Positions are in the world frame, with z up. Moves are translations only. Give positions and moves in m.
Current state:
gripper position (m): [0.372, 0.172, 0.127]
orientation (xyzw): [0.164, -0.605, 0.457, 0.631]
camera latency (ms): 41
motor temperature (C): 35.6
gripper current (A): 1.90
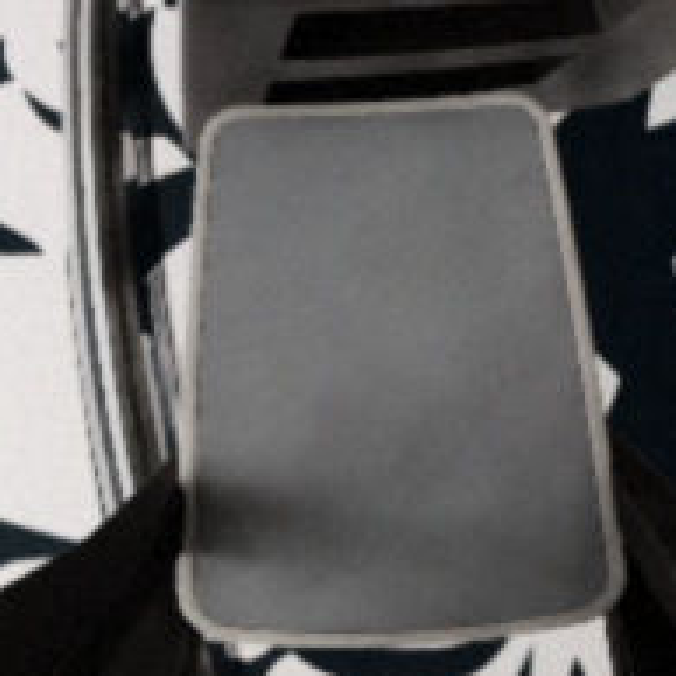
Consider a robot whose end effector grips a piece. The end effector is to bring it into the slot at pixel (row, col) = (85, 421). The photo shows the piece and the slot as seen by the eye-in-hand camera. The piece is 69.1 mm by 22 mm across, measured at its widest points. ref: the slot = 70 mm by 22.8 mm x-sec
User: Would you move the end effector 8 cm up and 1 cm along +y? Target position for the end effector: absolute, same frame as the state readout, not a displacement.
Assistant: [0.372, 0.182, 0.207]
